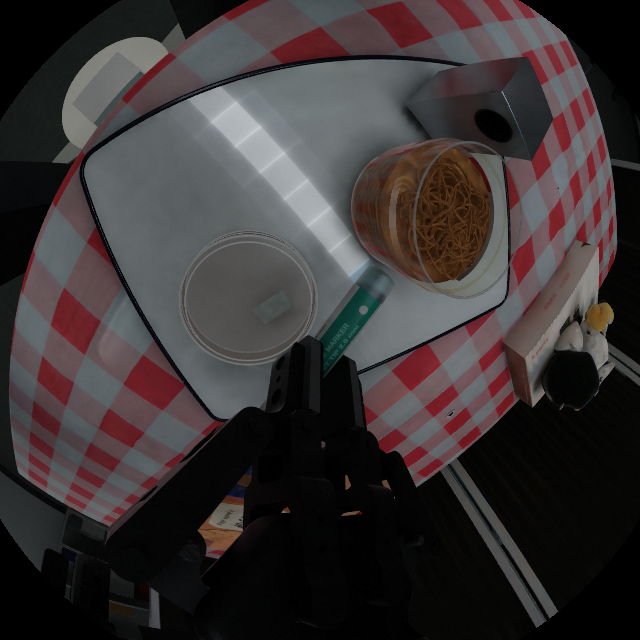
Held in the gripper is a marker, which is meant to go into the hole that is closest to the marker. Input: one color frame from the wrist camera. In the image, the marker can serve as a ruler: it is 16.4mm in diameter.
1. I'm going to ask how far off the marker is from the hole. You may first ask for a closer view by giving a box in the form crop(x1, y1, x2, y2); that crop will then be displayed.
crop(260, 40, 610, 390)
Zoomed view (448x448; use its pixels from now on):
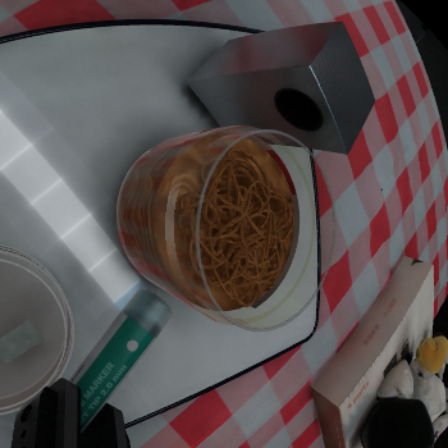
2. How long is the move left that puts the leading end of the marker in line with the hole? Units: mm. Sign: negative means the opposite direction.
-0.1
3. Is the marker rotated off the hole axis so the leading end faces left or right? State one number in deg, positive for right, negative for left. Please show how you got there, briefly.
Leading end at (158, 298)
30 mm back along its center line: (108, 364)
If it were straight, that would be at (107, 362)
The difference has a component of 1.3 px right
At about 2.71 px/mm, that's 1.3 / 2.71 = 0.5 mm
Its back end leans asin(0.5 / 30) = 1° that way, so its leading end points left
So: -1
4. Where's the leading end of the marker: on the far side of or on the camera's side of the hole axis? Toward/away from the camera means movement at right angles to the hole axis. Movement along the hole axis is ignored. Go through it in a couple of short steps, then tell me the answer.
Leading end at (158, 298), hole at (298, 110)
Gap along the axis ≈ 100.5 mm
Pushed straight in, it lands at (290, 121)
Its miss has a component of 13.9 px away from the camera
Scale that way ≈ 1.42 px/mm
Offset = 13.9 / 1.42 = 9.8 mm
So: far side
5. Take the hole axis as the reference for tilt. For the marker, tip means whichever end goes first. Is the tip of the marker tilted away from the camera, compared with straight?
Yes
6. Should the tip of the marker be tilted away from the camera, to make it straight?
No
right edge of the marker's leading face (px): (174, 311)
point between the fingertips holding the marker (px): (75, 420)
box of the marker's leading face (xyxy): [141, 285, 175, 311]
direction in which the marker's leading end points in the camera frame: [0.60, -0.79, -0.15]
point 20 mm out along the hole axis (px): (278, 137)
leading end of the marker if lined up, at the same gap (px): (159, 297)
